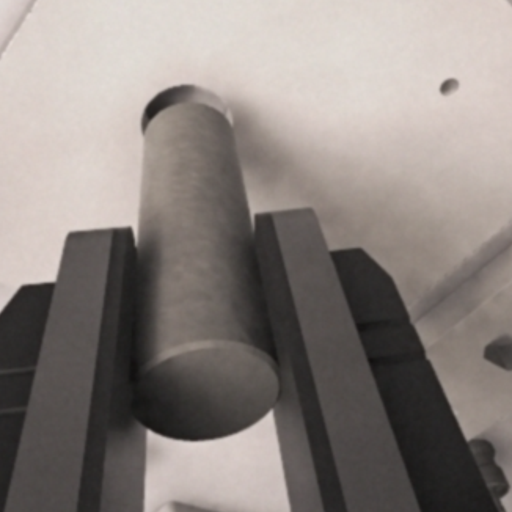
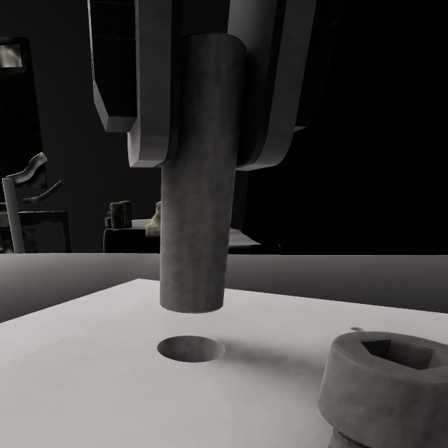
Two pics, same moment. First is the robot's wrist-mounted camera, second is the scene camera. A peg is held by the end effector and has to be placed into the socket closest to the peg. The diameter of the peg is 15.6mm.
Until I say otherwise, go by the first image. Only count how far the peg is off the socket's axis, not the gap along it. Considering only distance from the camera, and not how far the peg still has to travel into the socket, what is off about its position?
It is too close to the camera

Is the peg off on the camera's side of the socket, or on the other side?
the camera's side

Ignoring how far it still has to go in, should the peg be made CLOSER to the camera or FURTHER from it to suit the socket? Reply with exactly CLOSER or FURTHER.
FURTHER
